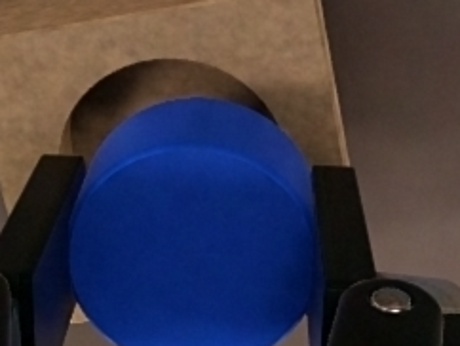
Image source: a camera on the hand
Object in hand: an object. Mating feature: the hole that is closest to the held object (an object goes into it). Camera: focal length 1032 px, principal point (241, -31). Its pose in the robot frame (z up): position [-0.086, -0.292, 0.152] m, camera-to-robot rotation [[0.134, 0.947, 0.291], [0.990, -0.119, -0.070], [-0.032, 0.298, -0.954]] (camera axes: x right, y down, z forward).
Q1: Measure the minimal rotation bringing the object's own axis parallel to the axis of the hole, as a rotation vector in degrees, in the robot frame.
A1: [1, 2, 0]

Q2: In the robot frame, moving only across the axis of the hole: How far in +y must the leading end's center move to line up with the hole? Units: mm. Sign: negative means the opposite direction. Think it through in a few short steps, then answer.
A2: Move right ≈ -5.6 mm, along [0.29, 0.96, 0.00]
Move away from the camera ≈ -2.1 mm, along [0.96, -0.29, 0.00]
y: -5.6 × 0.96 + -2.1 × -0.29 = -4.8 mm
Answer: -4.8

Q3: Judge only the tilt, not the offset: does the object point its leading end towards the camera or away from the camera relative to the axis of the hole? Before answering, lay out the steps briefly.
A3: Leading end at (199, 206)
10 mm back along its center line: (195, 238)
If it were straight, that would be at (195, 240)
The difference has a component of 2.2 px towards the camera
At about 5.72 px/mm, that's 2.2 / 5.72 = 0.4 mm
Its back end leans asin(0.4 / 10) = 2° that way, so its leading end points away from the camera
Answer: Away

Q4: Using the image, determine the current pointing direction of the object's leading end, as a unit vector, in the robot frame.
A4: [0.04, -0.01, -1.00]

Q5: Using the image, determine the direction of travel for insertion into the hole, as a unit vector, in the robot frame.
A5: [0.00, 0.00, -1.00]
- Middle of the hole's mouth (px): (172, 164)
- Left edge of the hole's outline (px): (59, 145)
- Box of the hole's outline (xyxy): [58, 58, 286, 263]
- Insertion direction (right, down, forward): [0.03, -0.30, 0.95]
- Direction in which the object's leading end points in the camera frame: [0.03, -0.26, 0.97]
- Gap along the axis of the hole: 8.6 mm
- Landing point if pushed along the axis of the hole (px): (203, 180)
